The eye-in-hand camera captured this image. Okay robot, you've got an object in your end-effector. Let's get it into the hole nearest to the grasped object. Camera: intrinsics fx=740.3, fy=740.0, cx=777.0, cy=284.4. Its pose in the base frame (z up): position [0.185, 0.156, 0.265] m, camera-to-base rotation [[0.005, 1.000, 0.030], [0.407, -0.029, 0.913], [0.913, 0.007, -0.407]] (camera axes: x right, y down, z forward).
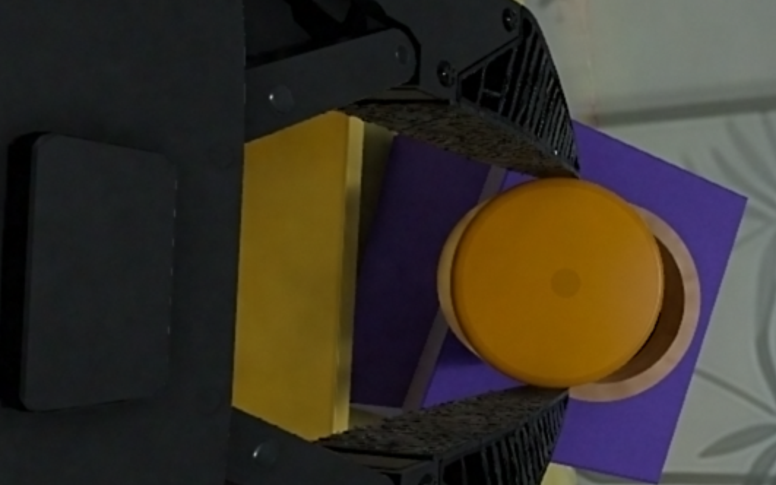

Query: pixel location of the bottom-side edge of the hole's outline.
(608, 383)
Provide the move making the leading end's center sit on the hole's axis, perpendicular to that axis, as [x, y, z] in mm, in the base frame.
[7.7, 22.4, 16.4]
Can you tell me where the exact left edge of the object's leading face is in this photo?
(436, 281)
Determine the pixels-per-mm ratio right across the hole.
2.9
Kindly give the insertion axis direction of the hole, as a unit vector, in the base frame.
[0.00, 0.59, -0.81]
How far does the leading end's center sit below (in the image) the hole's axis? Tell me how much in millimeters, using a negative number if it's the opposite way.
-7.6
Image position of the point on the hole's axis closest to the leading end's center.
(626, 303)
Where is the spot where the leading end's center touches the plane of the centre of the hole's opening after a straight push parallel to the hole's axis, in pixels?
(522, 279)
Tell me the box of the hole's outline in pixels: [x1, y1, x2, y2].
[521, 217, 684, 383]
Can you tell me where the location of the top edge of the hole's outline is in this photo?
(607, 217)
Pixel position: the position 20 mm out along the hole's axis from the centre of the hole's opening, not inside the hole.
(626, 303)
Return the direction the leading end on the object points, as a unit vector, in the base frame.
[0.00, 0.59, -0.81]
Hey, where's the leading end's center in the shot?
(535, 280)
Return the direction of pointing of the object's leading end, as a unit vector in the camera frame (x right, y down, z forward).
[-0.50, -0.02, 0.87]
